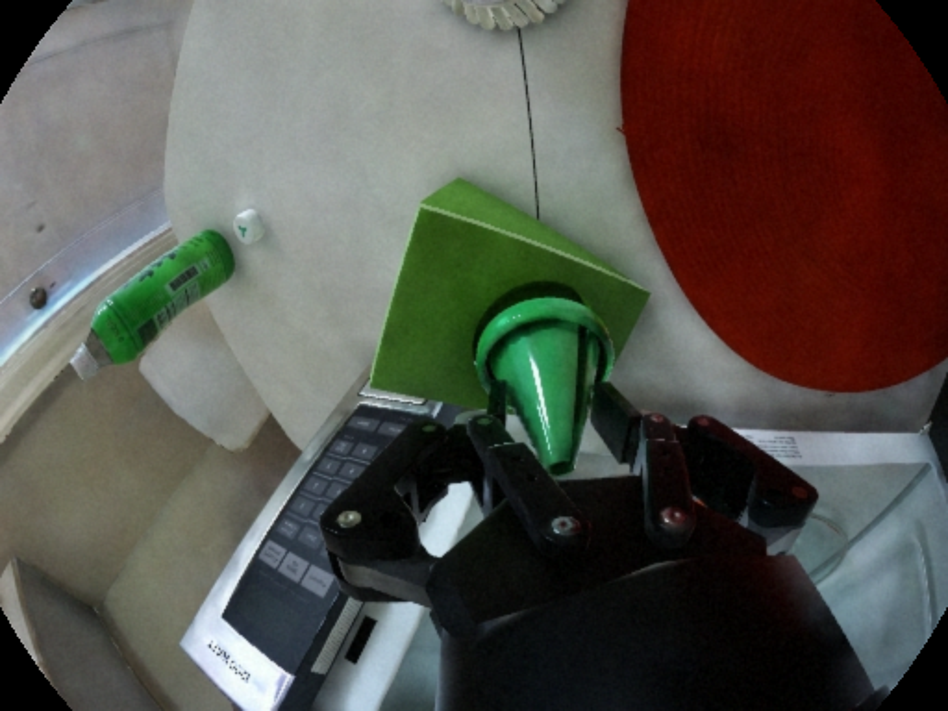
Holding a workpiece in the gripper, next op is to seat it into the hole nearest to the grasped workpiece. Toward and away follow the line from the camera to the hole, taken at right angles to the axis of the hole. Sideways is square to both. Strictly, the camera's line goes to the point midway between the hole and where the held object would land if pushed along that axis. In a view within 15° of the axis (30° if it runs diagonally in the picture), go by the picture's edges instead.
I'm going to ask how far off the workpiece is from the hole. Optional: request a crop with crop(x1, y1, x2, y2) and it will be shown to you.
crop(410, 230, 700, 520)
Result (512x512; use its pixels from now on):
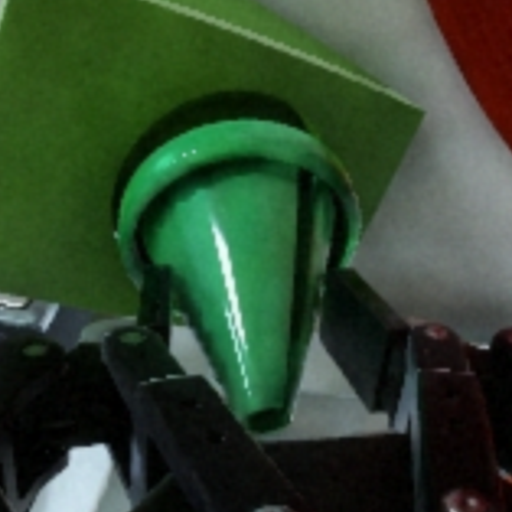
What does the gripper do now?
Swing the workpiece's tail end 16° to the right, pivoting on its leading end. Move the workpiece 0.2 cm nearer to the camera. Then push it straight in.
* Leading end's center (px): (238, 221)
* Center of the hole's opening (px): (225, 200)
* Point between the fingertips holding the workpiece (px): (246, 297)
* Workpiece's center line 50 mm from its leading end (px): (257, 355)
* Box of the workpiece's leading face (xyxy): [119, 119, 353, 301]
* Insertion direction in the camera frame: [-0.17, -0.49, 0.86]
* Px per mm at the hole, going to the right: 3.3
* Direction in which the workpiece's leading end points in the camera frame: [0.04, -0.64, 0.76]
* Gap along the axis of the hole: 1.0 cm
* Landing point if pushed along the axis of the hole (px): (227, 204)
